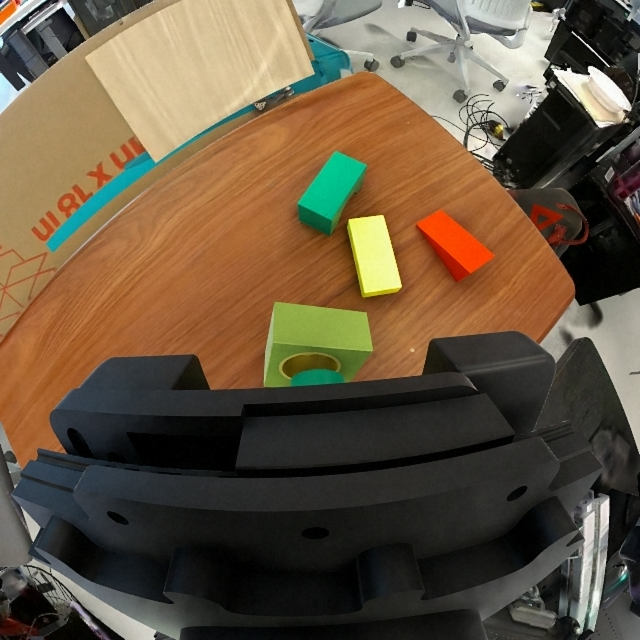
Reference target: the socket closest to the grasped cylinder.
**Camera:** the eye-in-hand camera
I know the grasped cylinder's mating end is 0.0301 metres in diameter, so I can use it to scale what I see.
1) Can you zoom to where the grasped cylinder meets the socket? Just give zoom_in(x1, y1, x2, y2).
zoom_in(230, 320, 360, 450)
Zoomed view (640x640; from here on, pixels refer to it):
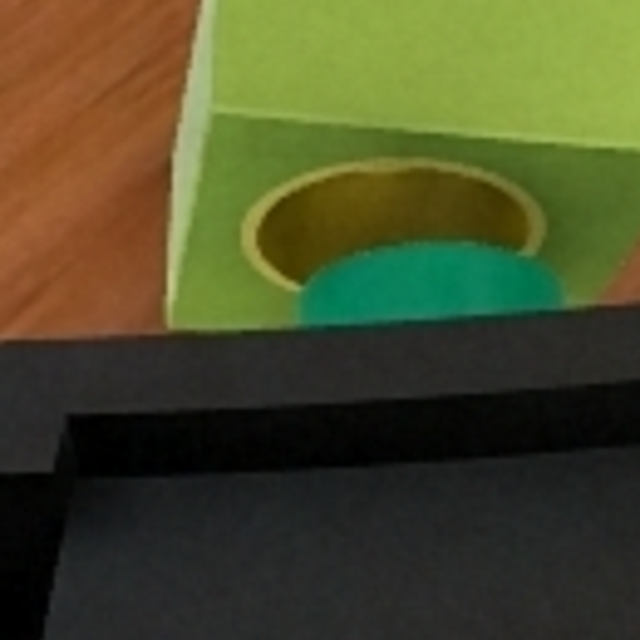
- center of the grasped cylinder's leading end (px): [430, 300]
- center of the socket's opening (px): [393, 238]
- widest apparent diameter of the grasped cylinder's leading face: 272 px
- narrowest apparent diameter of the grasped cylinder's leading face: 113 px
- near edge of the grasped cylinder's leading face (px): [429, 238]
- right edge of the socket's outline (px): [531, 232]
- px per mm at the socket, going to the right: 8.9
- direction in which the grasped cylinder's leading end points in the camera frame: [-0.05, -0.81, 0.58]
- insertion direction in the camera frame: [-0.05, -0.79, 0.61]
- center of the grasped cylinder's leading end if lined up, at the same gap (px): [395, 300]
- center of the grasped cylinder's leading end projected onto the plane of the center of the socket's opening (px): [427, 238]
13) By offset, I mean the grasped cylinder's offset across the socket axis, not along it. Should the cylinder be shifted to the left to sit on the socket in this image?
Yes
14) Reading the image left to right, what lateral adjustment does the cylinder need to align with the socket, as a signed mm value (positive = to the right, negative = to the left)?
-3.8 mm
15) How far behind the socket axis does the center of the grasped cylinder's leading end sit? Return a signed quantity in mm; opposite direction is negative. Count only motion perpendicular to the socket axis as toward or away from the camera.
+0.3
